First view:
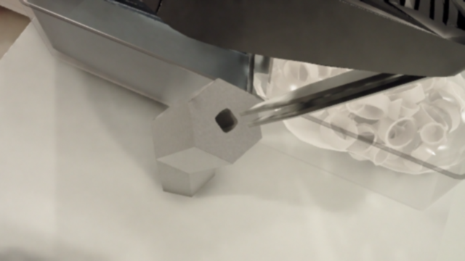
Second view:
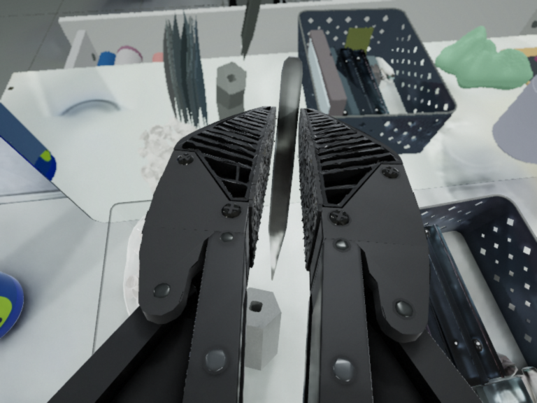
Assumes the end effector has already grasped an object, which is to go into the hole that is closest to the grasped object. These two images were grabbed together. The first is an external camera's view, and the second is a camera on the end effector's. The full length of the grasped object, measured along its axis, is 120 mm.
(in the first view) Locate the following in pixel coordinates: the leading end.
[244, 119]
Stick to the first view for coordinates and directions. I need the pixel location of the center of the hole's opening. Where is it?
[226, 120]
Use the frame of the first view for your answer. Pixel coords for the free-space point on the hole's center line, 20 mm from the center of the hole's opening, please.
[250, 111]
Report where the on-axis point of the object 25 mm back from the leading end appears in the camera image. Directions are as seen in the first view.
[283, 107]
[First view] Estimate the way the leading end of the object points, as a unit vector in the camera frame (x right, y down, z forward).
[-0.44, 0.13, 0.89]
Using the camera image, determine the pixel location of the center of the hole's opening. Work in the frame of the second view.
[255, 306]
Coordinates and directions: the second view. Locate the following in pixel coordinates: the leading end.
[273, 276]
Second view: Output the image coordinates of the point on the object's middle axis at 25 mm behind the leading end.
[276, 244]
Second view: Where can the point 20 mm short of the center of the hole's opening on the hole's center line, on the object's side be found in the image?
[256, 285]
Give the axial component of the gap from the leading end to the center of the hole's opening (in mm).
32.0
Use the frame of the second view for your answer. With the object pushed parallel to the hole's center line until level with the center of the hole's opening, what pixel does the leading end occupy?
[270, 311]
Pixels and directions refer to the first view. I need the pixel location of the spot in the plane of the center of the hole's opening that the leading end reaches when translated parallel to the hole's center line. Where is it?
[206, 132]
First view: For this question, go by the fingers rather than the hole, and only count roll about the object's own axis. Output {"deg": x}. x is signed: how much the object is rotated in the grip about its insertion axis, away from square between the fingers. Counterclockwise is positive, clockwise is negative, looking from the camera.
{"deg": -8}
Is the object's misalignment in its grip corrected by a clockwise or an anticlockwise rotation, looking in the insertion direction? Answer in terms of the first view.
Anticlockwise
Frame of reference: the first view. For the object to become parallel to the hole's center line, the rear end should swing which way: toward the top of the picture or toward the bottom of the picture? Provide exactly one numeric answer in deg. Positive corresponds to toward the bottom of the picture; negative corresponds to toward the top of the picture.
-1
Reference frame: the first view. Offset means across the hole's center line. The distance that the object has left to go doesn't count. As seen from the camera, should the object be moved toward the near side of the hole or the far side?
far
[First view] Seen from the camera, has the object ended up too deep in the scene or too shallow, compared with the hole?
Too shallow
